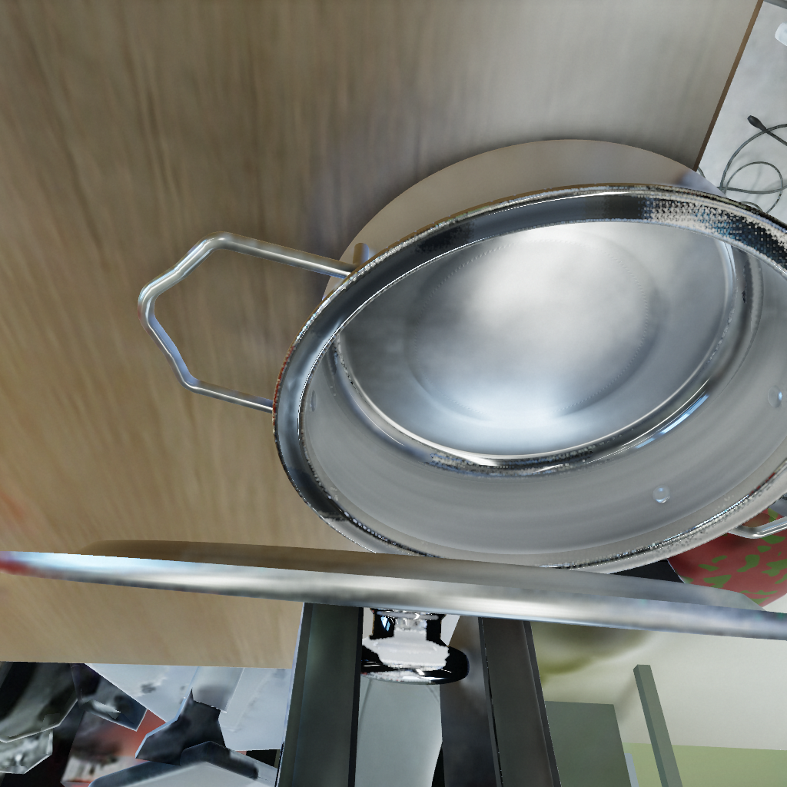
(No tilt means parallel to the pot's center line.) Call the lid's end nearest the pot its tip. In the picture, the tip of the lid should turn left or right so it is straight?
left

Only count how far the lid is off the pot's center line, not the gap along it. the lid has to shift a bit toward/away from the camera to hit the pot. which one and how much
away, 12.6 mm

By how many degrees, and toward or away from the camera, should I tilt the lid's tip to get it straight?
26 degrees, away from the camera.

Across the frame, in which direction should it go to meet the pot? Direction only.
right

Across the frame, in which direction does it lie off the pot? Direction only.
left
